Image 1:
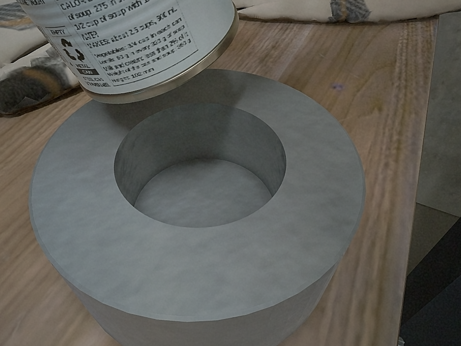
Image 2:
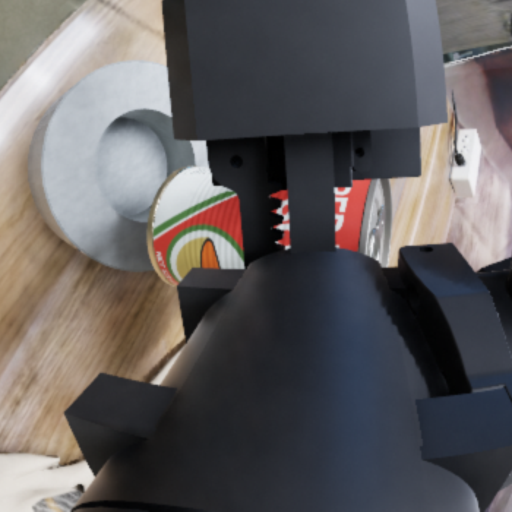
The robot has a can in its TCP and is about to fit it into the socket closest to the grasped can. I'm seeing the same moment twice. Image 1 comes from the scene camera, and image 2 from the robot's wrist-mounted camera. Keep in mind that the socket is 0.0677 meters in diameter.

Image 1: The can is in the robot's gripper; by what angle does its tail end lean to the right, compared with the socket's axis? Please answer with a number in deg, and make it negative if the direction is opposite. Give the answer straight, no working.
-19

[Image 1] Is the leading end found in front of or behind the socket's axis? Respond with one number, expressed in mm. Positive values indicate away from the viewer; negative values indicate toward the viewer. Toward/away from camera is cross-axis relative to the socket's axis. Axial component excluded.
34

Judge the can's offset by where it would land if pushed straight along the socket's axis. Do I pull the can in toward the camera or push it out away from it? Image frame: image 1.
Pull it in toward the camera, 34 mm.
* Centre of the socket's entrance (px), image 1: [201, 155]
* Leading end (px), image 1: [158, 46]
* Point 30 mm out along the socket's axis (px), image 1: [197, 92]
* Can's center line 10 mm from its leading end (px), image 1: [146, 23]
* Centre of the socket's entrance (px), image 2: [148, 165]
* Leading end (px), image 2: [189, 227]
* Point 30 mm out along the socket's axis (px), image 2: [173, 163]
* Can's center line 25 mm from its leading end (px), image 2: [228, 232]
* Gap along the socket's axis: 29 mm
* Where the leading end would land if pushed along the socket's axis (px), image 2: [163, 222]
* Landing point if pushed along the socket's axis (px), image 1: [167, 105]
